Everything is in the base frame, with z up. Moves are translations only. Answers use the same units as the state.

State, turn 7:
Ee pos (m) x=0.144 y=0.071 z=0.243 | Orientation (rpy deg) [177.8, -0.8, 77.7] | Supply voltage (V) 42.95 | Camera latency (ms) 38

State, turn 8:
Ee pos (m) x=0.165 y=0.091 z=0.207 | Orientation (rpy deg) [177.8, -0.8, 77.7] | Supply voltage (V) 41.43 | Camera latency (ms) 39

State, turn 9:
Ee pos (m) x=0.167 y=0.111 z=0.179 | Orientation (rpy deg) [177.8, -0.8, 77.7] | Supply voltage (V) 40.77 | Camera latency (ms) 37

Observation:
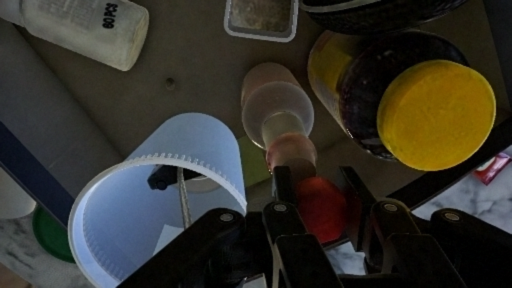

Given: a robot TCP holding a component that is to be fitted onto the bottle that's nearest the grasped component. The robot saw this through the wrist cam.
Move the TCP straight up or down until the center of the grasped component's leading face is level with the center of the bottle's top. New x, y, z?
x=0.167 y=0.111 z=0.169
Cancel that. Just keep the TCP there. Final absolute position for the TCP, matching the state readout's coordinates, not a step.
x=0.167 y=0.111 z=0.179
